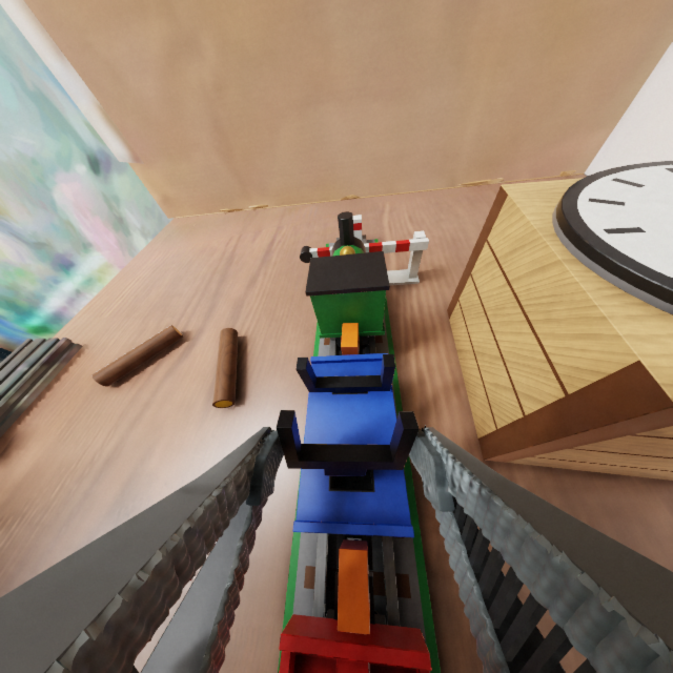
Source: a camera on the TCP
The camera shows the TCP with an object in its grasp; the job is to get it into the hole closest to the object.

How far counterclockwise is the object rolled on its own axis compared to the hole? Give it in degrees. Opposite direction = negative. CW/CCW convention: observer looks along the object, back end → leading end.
2
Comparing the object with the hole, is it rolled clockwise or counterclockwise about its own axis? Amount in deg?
Counterclockwise, 2 deg
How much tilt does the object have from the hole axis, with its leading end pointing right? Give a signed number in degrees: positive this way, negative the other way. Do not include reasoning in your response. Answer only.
-7
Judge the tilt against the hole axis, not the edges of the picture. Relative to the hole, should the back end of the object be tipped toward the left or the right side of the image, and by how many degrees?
Toward the left side, 7 degrees
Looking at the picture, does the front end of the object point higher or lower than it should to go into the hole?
lower
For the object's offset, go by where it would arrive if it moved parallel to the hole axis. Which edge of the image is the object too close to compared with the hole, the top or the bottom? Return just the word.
top
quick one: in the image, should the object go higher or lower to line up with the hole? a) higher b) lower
b
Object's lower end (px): (344, 469)
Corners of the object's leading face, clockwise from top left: (325, 461), (363, 461), (364, 477), (325, 476)
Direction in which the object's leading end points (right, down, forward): [0.00, 0.81, 0.58]
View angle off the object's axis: 23 deg
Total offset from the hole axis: 4.2 mm
